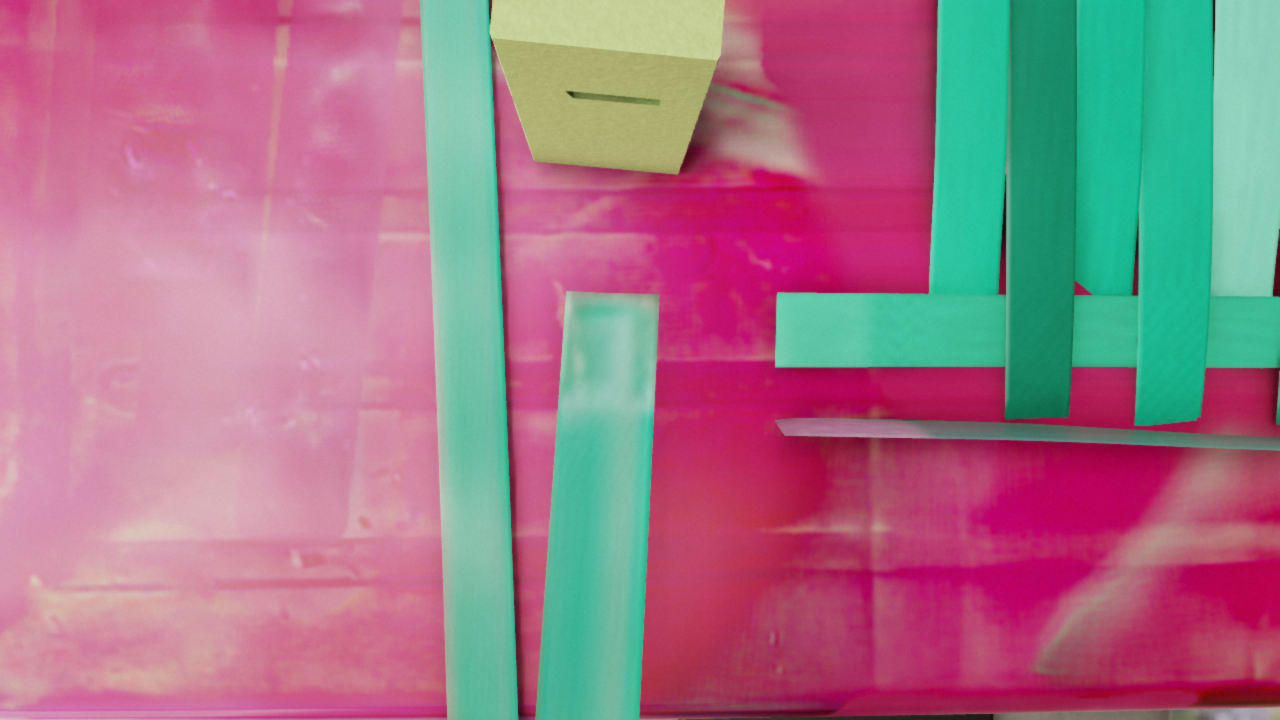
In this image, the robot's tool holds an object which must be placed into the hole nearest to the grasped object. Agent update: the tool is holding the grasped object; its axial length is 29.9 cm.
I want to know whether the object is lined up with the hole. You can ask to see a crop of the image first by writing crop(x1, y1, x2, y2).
crop(270, 0, 870, 600)
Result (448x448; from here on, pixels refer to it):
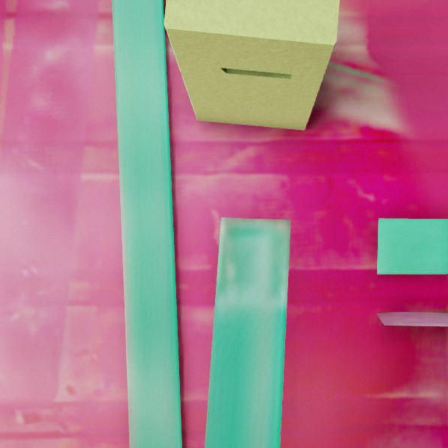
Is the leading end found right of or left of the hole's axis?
Right
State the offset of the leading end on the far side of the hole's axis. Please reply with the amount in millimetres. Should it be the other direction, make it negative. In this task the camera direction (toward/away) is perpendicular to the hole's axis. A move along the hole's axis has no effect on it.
-2.7
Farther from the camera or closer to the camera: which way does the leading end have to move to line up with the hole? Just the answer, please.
Farther
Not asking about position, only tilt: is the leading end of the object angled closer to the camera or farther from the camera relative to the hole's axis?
Farther
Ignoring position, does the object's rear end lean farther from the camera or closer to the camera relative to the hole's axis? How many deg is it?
9° closer
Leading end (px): (256,217)
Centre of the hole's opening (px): (258,73)
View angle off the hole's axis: 69°
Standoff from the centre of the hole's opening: 33.2 mm
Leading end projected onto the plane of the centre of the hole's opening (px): (268,70)
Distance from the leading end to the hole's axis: 3.4 mm
